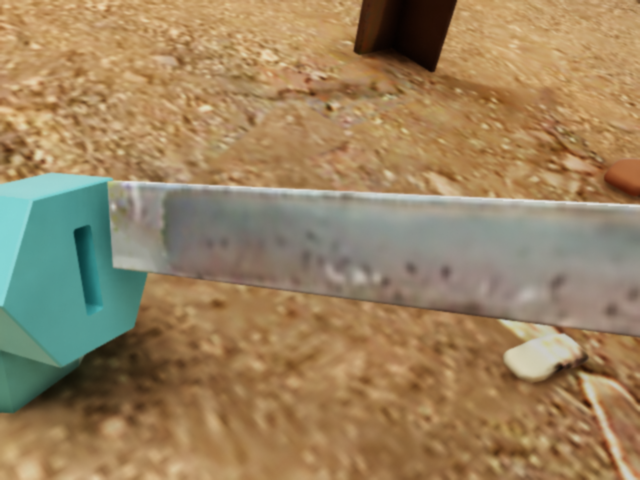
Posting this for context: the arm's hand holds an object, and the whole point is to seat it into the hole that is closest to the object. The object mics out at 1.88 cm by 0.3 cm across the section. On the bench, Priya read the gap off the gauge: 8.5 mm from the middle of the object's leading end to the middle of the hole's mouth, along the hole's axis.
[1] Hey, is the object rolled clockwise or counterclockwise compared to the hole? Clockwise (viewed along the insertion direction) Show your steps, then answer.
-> Across its leading end, its midline runs from (111, 180) to (116, 267)
Matched to the hole, that would run from (107, 181) to (120, 265)
So it's rolled about 7° clockwise
Final answer: Clockwise
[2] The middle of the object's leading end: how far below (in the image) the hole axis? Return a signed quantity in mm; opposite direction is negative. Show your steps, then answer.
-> Leading end at (114, 224), hole at (88, 270)
Gap along the axis ≈ 8.5 mm
Pushed straight in, it lands at (86, 220)
Its miss has a component of 48.9 px up in the image
Scale that way ≈ 4.49 px/mm
Offset = 48.9 / 4.49 = 10.9 mm
Final answer: -10.9
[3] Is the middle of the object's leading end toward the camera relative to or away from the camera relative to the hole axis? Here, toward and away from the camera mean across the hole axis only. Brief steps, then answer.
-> Leading end at (114, 224), hole at (88, 270)
Gap along the axis ≈ 8.5 mm
Pushed straight in, it lands at (86, 220)
Its miss has a component of 11.6 px toward the camera
Scale that way ≈ 3.53 px/mm
Offset = 11.6 / 3.53 = 3.3 mm
Final answer: Toward
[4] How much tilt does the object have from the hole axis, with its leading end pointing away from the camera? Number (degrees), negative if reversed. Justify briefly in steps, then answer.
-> If it were straight, the object would be seen about 44° from end-on
It's seen about 45° from end-on
Its rear end leans 45 - 44 = 1° away from the camera, so its leading end points toward the camera
Final answer: -1
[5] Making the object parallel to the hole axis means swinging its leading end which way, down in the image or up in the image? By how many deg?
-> Up, 2 deg
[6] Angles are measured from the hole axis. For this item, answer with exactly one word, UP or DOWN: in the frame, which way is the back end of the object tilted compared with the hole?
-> UP
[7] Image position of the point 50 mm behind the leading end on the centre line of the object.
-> (320, 243)
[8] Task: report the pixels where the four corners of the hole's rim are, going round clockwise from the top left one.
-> (72, 229), (90, 223), (103, 308), (87, 316)
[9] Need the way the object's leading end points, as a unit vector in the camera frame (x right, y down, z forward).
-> [-0.89, -0.08, 0.45]
